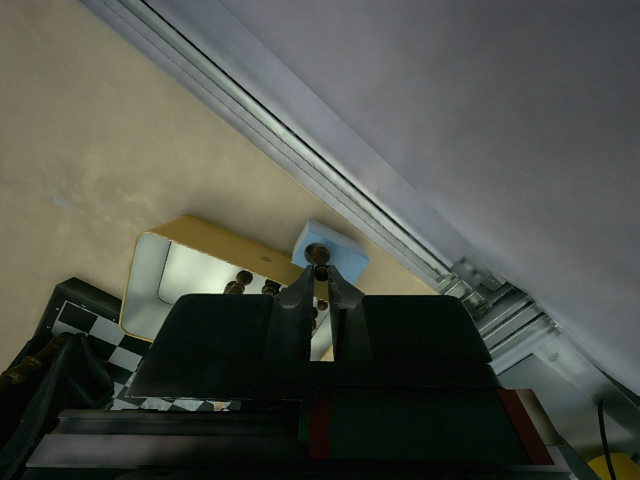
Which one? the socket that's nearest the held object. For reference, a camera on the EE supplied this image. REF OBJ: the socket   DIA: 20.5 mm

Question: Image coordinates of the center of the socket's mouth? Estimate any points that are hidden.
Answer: [315, 253]
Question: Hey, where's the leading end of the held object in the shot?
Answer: [320, 253]
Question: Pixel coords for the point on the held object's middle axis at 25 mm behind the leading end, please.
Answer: [322, 276]
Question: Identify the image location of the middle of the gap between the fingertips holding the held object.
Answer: [322, 261]
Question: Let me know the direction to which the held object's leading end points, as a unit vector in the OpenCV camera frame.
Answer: [-0.05, -0.63, 0.77]
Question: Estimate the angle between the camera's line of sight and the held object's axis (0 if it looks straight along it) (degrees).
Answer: 43 degrees
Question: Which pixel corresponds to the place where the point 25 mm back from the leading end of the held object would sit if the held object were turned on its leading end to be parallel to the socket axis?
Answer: [322, 267]
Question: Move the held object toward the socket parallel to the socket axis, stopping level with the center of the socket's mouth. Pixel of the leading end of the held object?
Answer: [320, 251]
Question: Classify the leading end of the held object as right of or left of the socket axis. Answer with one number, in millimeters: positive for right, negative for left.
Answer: 4.1
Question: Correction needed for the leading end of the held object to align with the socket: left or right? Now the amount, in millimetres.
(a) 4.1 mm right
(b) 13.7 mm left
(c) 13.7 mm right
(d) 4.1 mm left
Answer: d
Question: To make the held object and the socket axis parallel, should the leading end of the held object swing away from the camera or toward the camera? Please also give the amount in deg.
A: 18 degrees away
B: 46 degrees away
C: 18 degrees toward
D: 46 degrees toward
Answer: A
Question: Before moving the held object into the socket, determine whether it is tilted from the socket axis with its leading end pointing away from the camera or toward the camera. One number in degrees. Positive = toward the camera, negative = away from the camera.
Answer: 18
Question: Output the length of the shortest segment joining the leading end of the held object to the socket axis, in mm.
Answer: 4.6 mm
